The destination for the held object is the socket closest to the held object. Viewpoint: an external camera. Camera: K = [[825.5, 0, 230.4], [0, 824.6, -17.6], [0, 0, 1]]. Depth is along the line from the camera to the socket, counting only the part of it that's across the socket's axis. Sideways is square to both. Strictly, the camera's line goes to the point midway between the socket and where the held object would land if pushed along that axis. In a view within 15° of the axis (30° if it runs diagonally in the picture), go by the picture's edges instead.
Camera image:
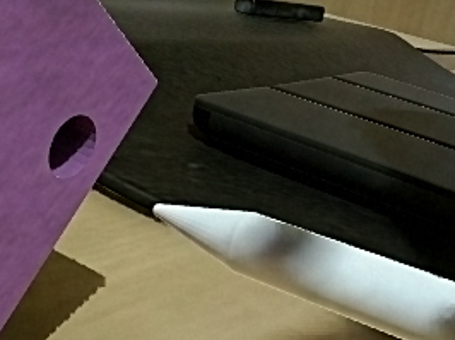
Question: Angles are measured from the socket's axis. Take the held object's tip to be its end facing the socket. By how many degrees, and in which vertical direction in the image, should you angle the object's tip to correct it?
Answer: 3° up

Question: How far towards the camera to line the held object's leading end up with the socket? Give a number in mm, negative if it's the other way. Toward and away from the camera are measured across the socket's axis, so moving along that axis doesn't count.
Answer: 5.6

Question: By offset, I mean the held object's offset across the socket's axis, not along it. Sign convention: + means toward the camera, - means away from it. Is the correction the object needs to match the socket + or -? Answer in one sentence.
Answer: The correction is +.

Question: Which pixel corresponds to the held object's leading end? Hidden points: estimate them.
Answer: (154,208)

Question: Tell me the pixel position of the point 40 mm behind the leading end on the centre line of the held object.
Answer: (394,297)

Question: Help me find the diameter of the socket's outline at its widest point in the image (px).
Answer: 68 px

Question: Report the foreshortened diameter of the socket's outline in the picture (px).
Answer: 42 px

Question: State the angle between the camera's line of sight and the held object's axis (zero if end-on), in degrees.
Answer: 56°

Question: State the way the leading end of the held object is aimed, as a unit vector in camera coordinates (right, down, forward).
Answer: [-0.83, -0.14, 0.54]

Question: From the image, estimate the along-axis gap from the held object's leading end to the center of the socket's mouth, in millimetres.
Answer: 15.6 mm

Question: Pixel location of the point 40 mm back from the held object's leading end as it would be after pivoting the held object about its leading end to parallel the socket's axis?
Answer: (390,316)

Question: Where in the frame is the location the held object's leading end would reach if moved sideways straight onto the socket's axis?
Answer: (146,178)

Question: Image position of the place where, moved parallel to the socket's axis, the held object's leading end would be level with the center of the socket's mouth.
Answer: (83,175)
